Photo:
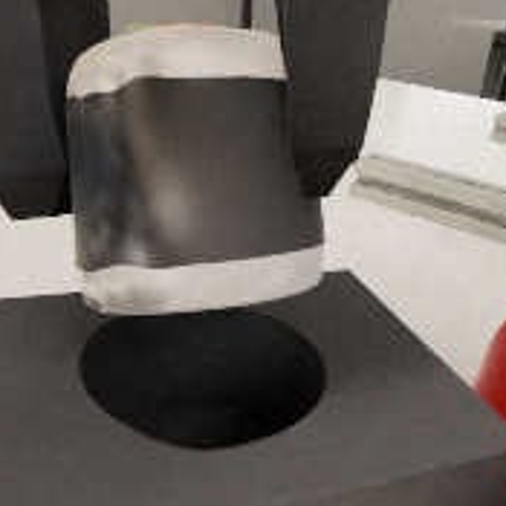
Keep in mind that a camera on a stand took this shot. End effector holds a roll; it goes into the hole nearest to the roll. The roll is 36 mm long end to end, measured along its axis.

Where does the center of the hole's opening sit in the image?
(202, 362)

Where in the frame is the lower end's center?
(205, 293)

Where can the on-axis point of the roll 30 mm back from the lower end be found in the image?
(182, 82)

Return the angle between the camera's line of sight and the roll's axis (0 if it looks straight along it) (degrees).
82°

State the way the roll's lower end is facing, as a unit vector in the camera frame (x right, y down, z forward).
[0.10, 0.99, 0.09]

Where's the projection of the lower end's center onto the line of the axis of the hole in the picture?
(206, 291)

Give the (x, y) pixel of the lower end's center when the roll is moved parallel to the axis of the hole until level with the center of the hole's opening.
(201, 363)

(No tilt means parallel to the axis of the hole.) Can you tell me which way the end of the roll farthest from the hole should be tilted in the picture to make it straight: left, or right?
Right

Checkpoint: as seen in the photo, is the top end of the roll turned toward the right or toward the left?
left

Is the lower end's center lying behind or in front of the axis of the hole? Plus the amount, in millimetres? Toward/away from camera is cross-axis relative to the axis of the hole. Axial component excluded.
in front, 0.5 mm

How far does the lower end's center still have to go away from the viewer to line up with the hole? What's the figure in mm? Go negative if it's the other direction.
0.5

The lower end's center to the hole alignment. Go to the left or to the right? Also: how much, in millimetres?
right, 0.1 mm

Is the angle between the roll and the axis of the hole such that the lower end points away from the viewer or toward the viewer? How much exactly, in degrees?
toward, 20°
